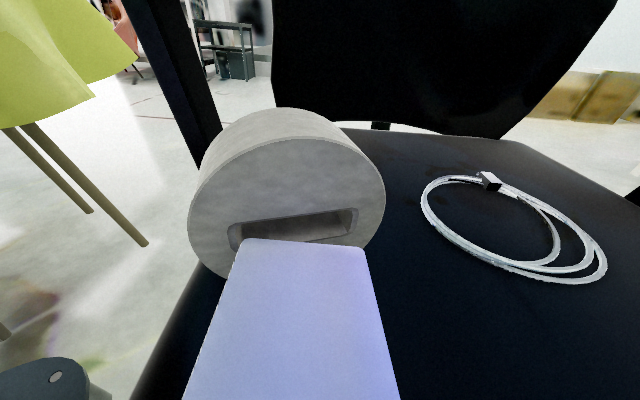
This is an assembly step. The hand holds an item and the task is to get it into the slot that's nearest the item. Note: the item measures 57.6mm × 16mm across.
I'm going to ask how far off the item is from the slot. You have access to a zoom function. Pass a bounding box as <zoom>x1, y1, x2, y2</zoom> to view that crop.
<zoom>180, 100, 480, 400</zoom>
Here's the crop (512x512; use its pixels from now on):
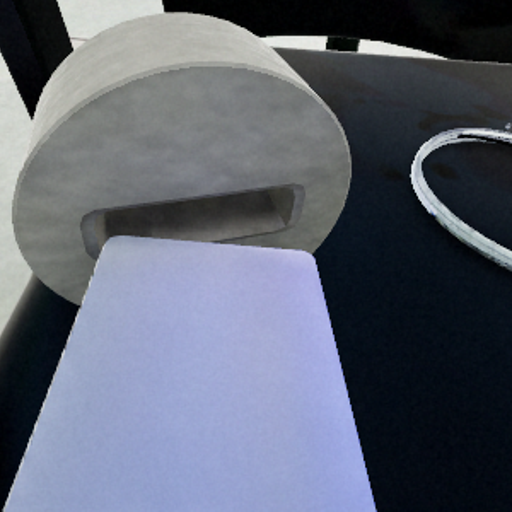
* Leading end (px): [211, 257]
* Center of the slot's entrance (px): [201, 221]
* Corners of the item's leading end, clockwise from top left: [109, 230], [312, 248], [301, 281], [112, 266]
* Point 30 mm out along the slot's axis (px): [226, 306]
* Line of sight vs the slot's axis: 46.0°
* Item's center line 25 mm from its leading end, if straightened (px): [235, 340]
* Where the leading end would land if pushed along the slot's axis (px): [202, 225]
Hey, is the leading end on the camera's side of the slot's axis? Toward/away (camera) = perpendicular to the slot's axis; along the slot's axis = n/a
No
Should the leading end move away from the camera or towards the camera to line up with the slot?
Towards
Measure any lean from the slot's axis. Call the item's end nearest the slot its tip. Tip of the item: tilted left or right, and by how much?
Right by 14.3°
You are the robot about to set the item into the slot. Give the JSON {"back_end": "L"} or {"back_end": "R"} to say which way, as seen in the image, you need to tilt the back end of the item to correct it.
{"back_end": "R"}
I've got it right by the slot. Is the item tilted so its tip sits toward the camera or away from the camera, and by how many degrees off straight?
Tip away from the camera, 5.9°
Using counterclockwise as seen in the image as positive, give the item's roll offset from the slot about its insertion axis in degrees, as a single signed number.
-4.3
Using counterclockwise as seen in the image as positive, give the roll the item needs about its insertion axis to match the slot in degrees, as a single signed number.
4.3
